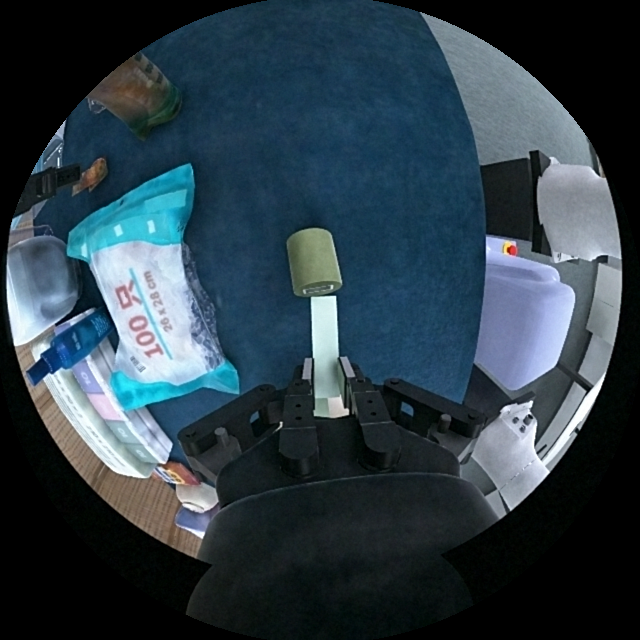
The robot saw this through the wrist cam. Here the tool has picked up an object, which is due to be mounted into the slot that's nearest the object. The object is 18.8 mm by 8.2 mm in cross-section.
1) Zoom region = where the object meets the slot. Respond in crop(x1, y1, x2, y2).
crop(250, 270, 380, 400)
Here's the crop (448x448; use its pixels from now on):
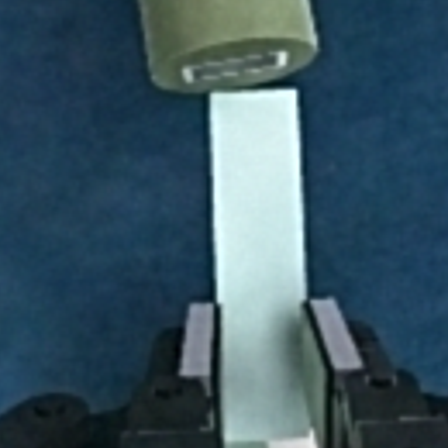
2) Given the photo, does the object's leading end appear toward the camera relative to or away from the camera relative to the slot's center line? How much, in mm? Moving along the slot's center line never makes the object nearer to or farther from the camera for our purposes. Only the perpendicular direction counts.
Hard to tell from this view: somewhere between 11.0 mm toward and 1.0 mm away. I'd look again from closer, or from another side.
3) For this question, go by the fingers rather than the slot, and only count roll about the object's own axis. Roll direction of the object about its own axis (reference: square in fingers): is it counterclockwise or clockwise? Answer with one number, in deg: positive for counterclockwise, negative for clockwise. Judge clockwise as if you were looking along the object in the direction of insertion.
-1
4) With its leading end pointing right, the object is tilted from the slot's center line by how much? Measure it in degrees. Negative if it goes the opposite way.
8
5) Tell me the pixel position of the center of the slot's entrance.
[235, 66]
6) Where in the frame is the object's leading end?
[252, 95]
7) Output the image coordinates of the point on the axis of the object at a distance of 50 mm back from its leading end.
[261, 320]
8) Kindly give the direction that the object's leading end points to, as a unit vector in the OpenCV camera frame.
[-0.04, -0.99, 0.14]
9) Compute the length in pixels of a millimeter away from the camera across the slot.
1.2
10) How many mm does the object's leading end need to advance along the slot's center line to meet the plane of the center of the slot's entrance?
8.6 mm
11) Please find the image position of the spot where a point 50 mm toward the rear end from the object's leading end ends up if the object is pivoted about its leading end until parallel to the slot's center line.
[292, 317]
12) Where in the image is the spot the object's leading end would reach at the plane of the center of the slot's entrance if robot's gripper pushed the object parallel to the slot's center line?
[245, 60]
